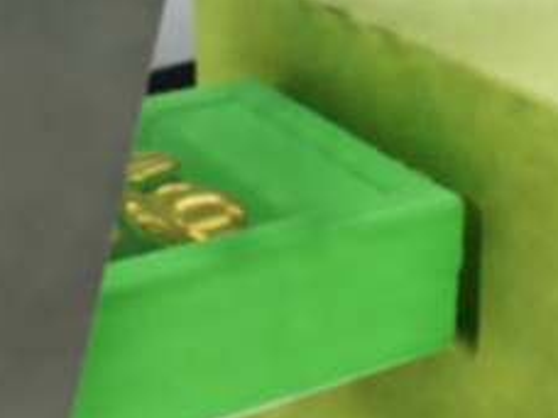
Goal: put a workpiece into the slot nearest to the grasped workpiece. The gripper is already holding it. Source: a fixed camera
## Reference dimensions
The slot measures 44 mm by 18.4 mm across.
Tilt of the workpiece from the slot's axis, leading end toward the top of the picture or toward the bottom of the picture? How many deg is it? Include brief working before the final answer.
Leading end at (352, 198)
20 mm back along its center line: (187, 239)
If it were straight, that would be at (188, 241)
The difference has a component of 2.5 px toward the top of the picture
At about 9.76 px/mm, that's 2.5 / 9.76 = 0.3 mm
Its back end leans asin(0.3 / 20) = 1° that way, so its leading end points toward the bottom of the picture
=> Down, 1 degree

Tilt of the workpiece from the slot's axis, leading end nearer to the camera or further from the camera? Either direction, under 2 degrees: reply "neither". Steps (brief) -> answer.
If it were straight, the workpiece would be seen about 60° from end-on
It's seen about 61° from end-on
Its back end leans 61 - 60 = 1° further from the camera, so its leading end points nearer to the camera
=> neither

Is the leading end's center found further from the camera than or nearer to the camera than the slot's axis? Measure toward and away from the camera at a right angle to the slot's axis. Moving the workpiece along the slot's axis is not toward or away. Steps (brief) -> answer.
Leading end at (352, 198), slot at (357, 214)
Gap along the axis ≈ 0.9 mm
Pushed straight in, it lands at (358, 196)
Its miss has a component of 5.6 px nearer to the camera
Scale that way ≈ 4.55 px/mm
Offset = 5.6 / 4.55 = 1.2 mm
=> Nearer
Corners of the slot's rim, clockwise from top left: (257, 82), (482, 205), (477, 371), (261, 221)
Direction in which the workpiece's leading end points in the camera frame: [0.82, -0.18, 0.54]
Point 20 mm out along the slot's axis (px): (196, 259)
